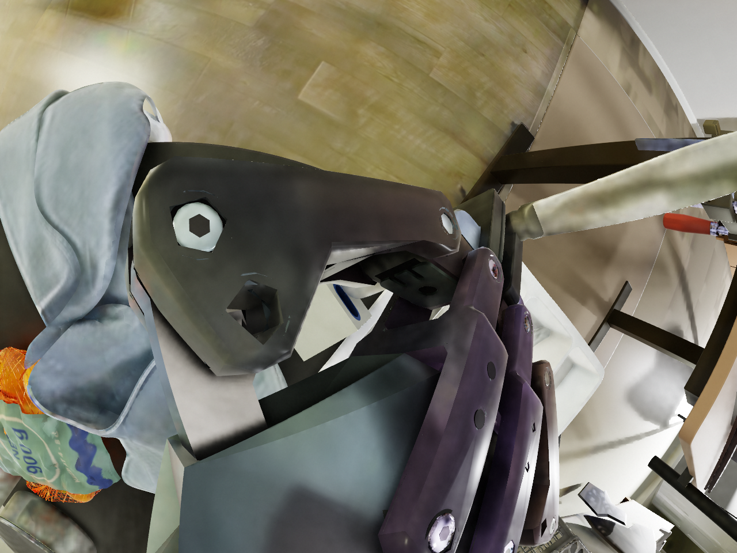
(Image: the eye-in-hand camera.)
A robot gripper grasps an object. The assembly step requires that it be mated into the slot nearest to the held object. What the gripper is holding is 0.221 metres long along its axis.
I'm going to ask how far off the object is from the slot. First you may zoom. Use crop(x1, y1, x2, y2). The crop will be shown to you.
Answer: crop(260, 210, 380, 330)
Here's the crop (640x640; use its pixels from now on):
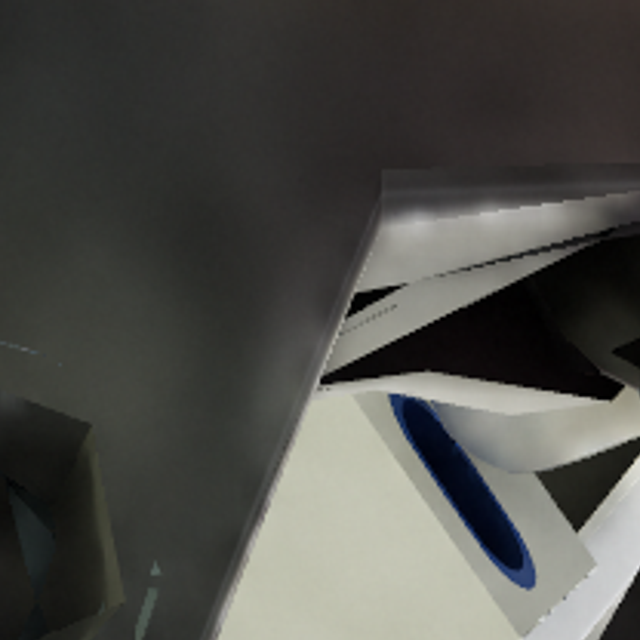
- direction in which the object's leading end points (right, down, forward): [-0.62, 0.20, 0.76]
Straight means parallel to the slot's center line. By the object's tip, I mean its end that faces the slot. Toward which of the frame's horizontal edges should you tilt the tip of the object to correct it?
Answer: Toward the bottom edge
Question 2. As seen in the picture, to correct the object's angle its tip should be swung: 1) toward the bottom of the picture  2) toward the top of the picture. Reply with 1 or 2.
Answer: 1
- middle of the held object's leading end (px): (436, 399)
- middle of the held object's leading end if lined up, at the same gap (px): (478, 474)
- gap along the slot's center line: 2.5 mm
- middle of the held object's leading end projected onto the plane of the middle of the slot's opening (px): (421, 410)
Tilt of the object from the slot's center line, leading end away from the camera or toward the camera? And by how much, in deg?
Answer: away, 22°
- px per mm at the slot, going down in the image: 9.2
